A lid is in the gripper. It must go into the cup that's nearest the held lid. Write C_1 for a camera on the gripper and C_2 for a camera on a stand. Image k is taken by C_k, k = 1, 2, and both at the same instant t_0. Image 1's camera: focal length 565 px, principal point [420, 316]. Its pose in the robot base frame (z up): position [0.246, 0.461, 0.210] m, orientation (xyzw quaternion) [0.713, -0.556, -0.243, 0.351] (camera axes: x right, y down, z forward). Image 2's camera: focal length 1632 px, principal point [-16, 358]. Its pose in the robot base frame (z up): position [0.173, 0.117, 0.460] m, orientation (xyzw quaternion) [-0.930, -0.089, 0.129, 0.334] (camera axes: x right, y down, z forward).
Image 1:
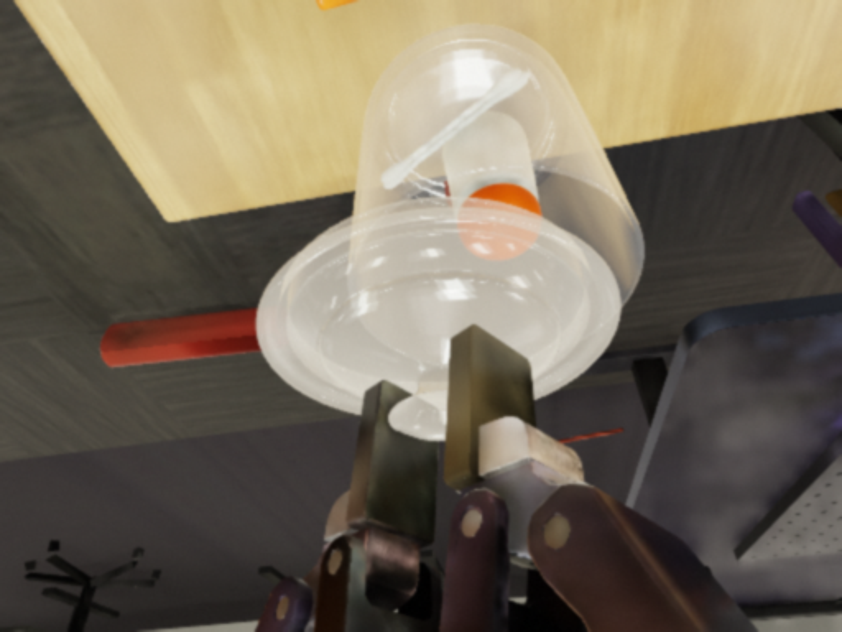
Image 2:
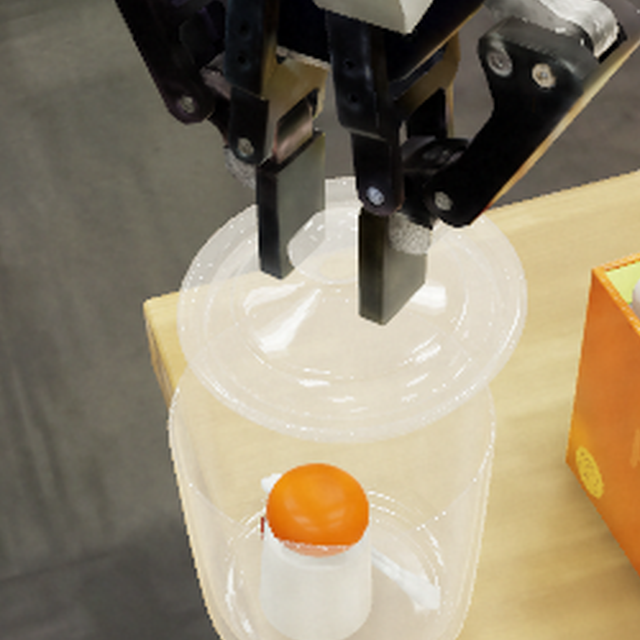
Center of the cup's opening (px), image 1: [494, 287]
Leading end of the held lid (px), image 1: [436, 309]
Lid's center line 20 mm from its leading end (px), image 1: [441, 372]
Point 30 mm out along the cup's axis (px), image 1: [507, 368]
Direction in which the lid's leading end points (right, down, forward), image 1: [-0.05, -0.81, 0.58]
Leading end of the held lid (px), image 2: [349, 324]
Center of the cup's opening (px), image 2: [328, 415]
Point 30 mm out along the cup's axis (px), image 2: [326, 346]
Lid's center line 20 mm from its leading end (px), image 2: [344, 276]
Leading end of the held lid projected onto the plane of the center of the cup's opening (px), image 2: [350, 360]
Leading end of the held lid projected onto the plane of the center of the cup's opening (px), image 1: [433, 268]

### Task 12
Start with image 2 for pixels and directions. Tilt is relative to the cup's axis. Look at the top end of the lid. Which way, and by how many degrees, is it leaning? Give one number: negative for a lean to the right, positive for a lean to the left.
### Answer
+4°

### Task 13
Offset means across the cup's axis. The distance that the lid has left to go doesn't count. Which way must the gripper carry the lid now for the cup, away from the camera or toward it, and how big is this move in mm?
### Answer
Toward the camera, 20 mm.
